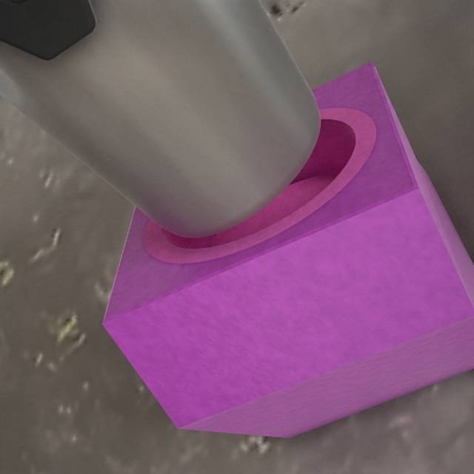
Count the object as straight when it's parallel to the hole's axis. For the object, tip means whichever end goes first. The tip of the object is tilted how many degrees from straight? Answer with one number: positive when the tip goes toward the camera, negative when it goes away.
-8.1°
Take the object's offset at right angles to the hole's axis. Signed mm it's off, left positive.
1.9 mm
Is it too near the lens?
Yes
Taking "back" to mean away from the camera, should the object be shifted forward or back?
back
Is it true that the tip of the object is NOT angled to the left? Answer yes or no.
yes
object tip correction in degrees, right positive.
-9.5
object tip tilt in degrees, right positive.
9.5
